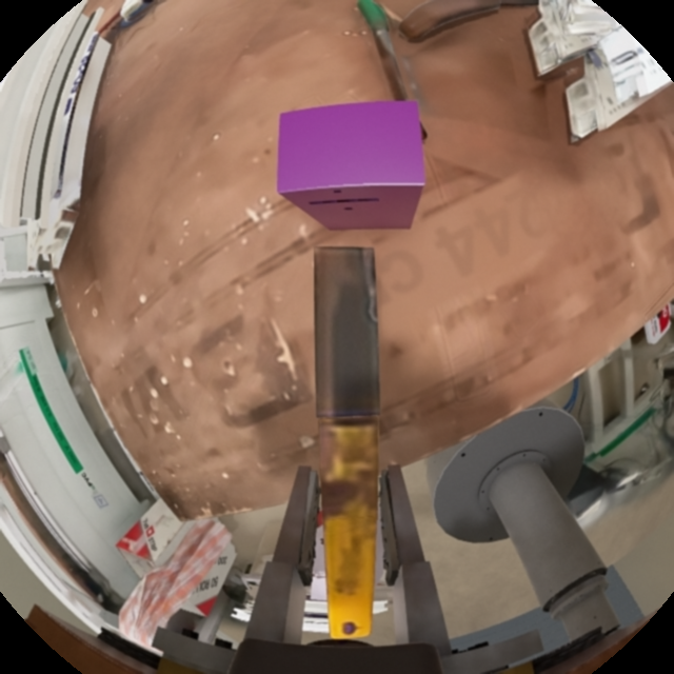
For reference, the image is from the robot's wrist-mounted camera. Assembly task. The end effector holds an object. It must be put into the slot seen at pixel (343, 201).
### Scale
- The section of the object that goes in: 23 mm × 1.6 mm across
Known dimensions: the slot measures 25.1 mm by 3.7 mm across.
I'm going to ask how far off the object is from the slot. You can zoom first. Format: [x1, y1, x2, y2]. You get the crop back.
[140, 120, 440, 420]
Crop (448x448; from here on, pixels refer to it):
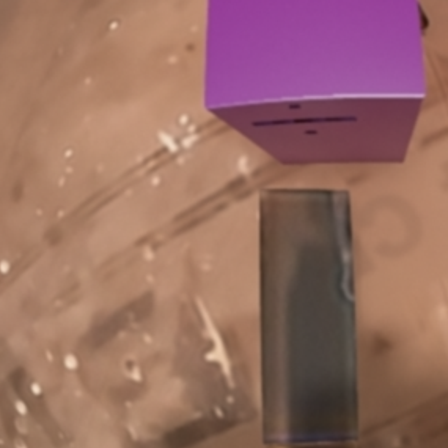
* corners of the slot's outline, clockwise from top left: (250, 122), (356, 116), (356, 120), (254, 126)
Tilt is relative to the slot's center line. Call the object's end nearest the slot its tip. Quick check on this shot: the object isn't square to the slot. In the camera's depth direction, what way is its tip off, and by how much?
Away from the camera, 16°
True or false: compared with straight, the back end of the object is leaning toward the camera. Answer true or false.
true
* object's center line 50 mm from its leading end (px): (309, 390)
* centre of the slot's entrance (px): (303, 120)
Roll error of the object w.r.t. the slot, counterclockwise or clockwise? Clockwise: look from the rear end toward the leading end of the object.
clockwise
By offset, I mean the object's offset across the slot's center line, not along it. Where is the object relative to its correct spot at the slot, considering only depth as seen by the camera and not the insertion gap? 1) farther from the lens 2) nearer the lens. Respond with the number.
1
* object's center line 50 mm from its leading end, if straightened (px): (306, 379)
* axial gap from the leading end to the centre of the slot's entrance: 16.0 mm
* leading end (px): (304, 189)
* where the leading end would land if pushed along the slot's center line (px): (303, 129)
